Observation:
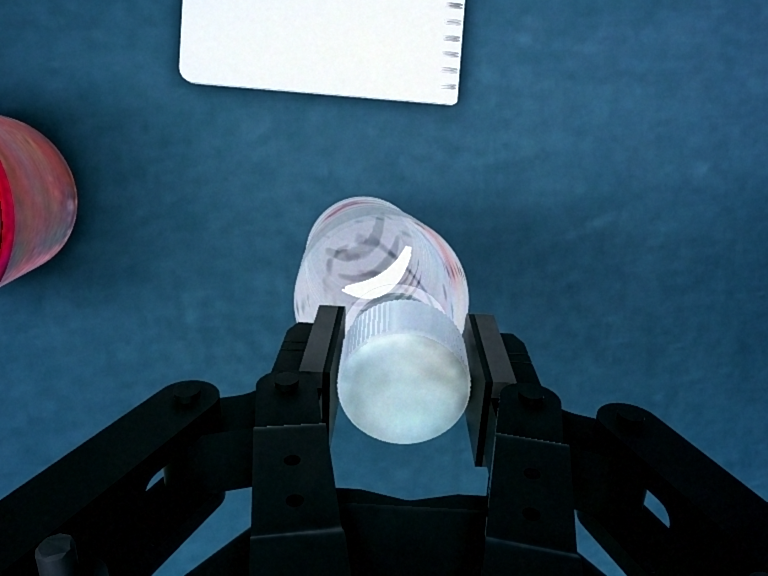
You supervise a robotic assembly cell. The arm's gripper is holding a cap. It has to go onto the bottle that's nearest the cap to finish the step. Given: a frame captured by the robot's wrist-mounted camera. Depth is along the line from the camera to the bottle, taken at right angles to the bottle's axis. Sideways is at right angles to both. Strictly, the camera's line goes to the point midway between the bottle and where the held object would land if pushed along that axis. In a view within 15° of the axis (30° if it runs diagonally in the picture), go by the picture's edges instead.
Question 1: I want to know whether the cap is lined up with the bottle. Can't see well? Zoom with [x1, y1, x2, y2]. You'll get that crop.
[270, 220, 520, 470]
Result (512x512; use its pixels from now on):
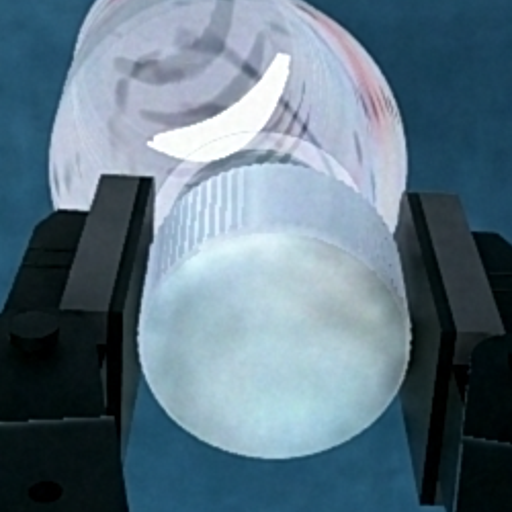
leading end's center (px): [273, 276]
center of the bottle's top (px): [258, 244]
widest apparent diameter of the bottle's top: 229 px
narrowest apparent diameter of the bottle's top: 217 px
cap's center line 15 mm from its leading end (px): [274, 338]
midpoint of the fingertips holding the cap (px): [273, 271]
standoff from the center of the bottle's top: 15.3 mm
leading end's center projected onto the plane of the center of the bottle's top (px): [261, 245]
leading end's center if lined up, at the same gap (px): [270, 275]
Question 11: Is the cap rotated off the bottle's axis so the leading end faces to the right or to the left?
right
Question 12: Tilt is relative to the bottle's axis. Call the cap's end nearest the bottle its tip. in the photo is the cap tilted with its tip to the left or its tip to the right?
right
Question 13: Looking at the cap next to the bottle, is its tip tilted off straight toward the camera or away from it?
Its tip is tilted off toward the camera.
